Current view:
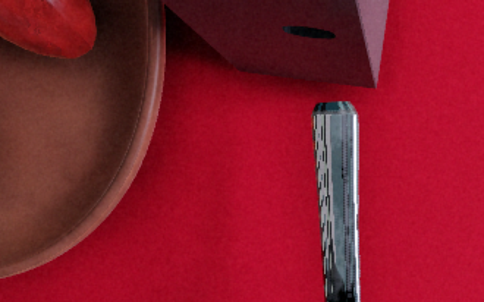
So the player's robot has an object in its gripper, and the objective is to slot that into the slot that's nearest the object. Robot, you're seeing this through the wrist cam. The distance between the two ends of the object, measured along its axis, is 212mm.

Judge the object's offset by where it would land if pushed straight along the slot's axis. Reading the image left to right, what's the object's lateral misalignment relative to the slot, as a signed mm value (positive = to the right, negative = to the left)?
+6.9 mm
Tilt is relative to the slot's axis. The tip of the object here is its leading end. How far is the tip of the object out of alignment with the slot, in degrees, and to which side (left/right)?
10 degrees, left
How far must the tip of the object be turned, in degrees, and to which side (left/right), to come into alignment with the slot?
10 degrees, right
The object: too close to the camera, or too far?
Too close
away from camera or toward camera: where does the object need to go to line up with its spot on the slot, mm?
away from camera, 2.3 mm
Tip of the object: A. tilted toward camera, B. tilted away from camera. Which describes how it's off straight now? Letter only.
A
